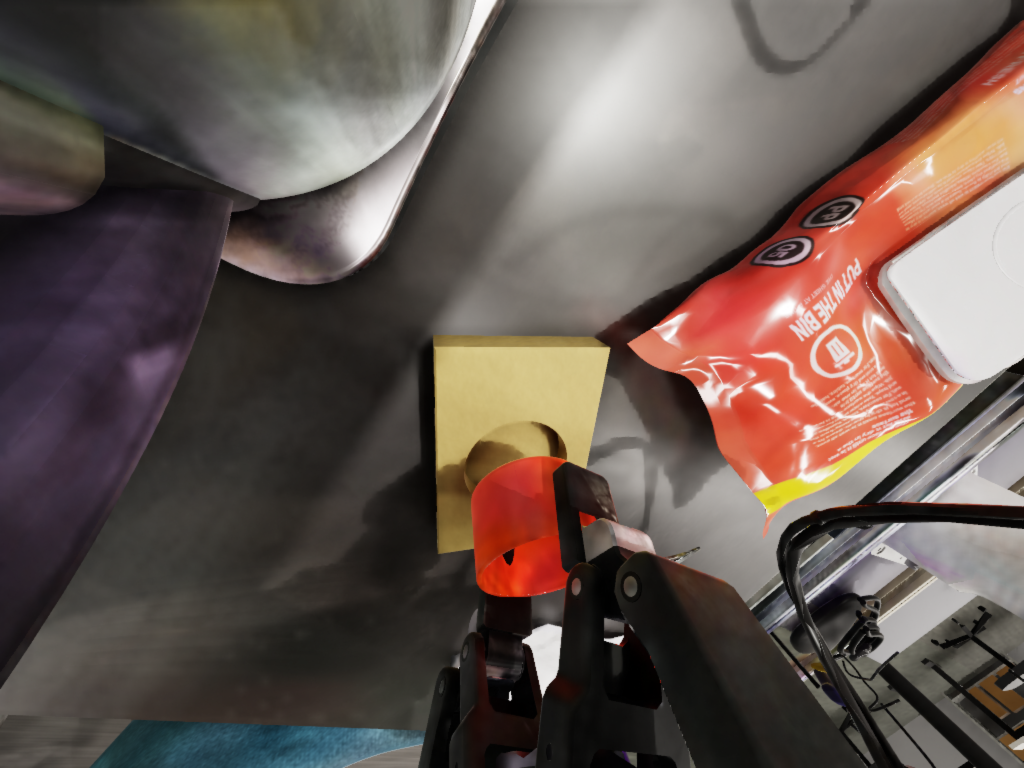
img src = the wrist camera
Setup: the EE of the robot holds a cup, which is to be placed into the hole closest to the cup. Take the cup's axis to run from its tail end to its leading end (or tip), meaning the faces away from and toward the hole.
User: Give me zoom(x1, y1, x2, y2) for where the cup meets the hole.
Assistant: zoom(380, 370, 610, 600)
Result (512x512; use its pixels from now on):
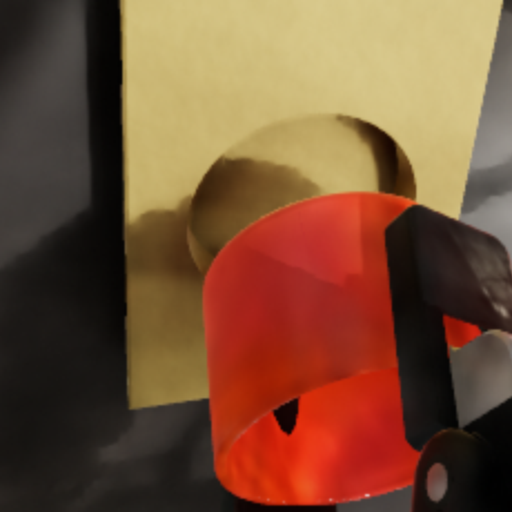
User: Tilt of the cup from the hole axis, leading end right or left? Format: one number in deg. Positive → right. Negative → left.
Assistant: 7
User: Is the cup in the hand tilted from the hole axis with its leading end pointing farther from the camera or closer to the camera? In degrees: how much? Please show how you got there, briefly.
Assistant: If it were straight, the cup would be seen about 45° from end-on
It's seen about 58° from end-on
Its tail end leans 58 - 45 = 13° farther from the camera, so its leading end points closer to the camera
Answer: Closer, 13°
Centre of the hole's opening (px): (305, 216)
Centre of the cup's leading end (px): (326, 265)
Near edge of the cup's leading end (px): (295, 196)
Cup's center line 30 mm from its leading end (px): (365, 416)
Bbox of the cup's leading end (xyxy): [205, 185, 442, 331]
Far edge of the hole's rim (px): (337, 295)
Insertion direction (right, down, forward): [-0.23, -0.40, 0.89]
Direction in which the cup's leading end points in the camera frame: [-0.19, -0.62, 0.76]
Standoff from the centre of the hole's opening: 16.2 mm
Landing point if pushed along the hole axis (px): (306, 215)
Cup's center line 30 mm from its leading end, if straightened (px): (375, 388)
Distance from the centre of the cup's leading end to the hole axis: 0.3 mm
